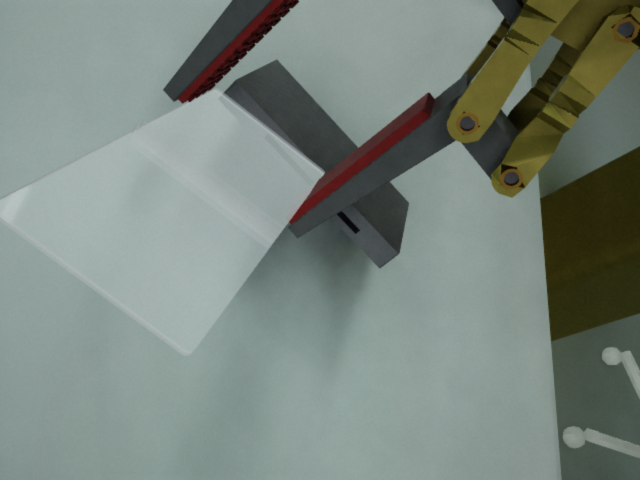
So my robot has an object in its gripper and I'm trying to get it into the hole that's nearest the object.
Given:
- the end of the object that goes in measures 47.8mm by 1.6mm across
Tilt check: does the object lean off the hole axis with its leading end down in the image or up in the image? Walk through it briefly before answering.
Leading end at (270, 131)
50 mm back along its center line: (214, 178)
If it were straight, that would be at (222, 173)
The difference has a component of 5.6 px down in the image
At about 3.46 px/mm, that's 5.6 / 3.46 = 1.6 mm
Its tail end leans asin(1.6 / 50) = 2° that way, so its leading end points up in the image
Final answer: up

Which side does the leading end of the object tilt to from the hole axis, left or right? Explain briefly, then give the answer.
Leading end at (270, 131)
50 mm back along its center line: (214, 178)
If it were straight, that would be at (222, 173)
The difference has a component of 8.6 px left
At about 3.43 px/mm, that's 8.6 / 3.43 = 2.5 mm
Its tail end leans asin(2.5 / 50) = 3° that way, so its leading end points right
Final answer: right

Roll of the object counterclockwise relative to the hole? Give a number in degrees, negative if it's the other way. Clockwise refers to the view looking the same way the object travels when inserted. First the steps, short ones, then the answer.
Across its leading end, its midline runs from (215, 88) to (324, 173)
Matched to the hole, that would run from (222, 80) to (317, 181)
So it's rolled about 10° counterclockwise
Final answer: 10

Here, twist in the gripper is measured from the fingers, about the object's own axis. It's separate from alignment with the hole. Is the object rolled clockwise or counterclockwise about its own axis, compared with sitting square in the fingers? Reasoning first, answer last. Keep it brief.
Across its leading end, its midline runs from (215, 88) to (324, 173)
Square in the fingers, that would run from (224, 77) to (314, 183)
So it's rolled about 13° counterclockwise
Final answer: counterclockwise

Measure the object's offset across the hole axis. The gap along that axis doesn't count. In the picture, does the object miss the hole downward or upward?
It misses upward in the picture.
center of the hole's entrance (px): (312, 184)
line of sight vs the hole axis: 22°
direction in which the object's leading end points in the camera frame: [0.24, -0.42, 0.88]
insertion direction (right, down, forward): [0.19, -0.39, 0.90]
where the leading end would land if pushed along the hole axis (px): (272, 129)
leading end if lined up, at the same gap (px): (311, 187)
